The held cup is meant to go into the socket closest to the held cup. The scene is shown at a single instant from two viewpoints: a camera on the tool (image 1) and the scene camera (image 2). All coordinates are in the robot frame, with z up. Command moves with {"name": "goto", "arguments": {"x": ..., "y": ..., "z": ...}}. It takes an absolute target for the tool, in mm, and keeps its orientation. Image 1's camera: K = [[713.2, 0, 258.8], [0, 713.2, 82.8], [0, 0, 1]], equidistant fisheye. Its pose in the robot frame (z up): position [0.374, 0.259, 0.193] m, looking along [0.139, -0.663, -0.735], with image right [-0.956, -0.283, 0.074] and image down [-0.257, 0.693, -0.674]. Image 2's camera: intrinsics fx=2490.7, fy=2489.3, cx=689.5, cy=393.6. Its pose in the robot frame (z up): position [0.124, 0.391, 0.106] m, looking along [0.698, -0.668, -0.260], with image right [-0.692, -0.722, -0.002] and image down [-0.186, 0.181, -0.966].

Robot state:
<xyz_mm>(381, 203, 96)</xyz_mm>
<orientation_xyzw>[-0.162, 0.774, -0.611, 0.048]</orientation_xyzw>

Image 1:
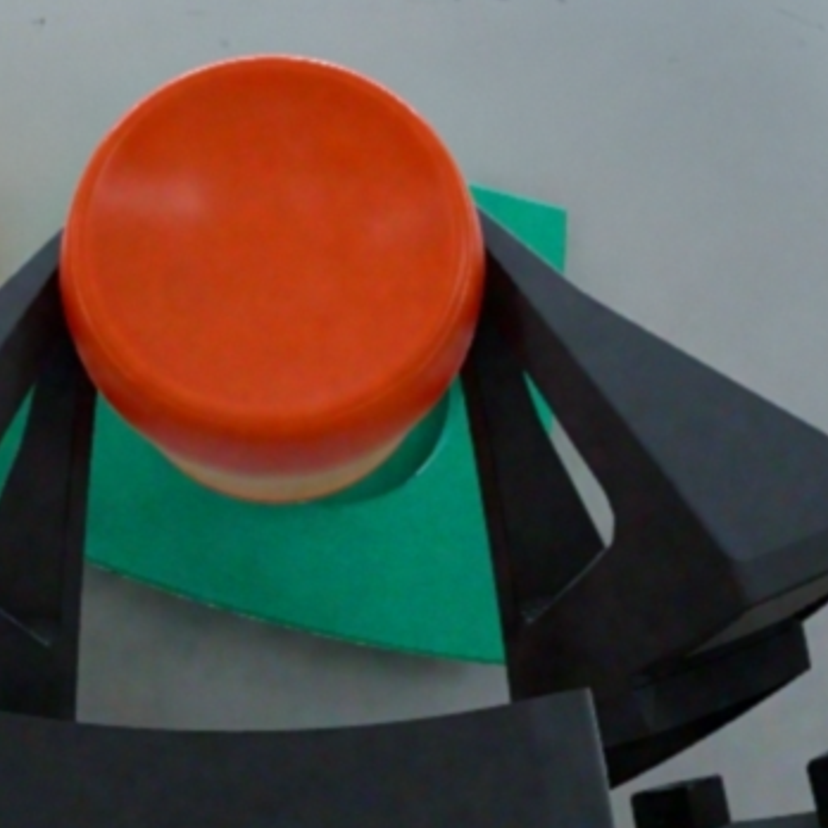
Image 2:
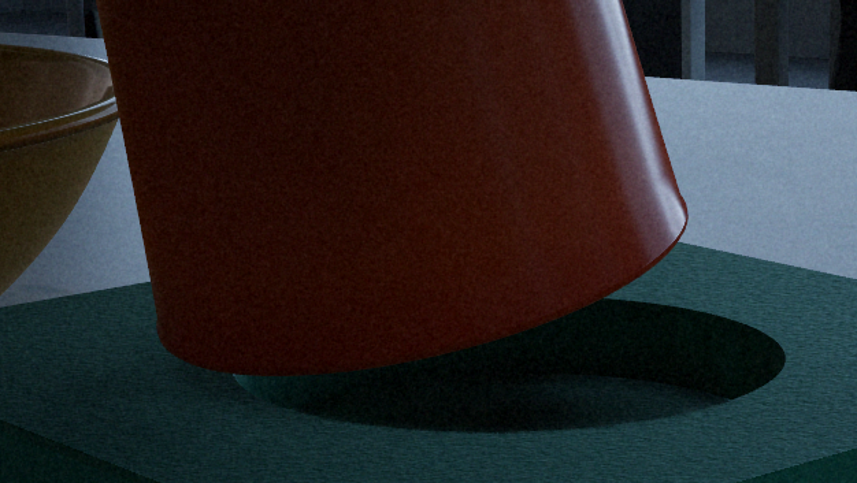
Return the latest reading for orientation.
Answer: [-0.162, 0.774, -0.611, 0.048]
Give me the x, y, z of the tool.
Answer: (381, 203, 96)
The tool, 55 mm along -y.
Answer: {"name": "goto", "arguments": {"x": 381, "y": 148, "z": 96}}
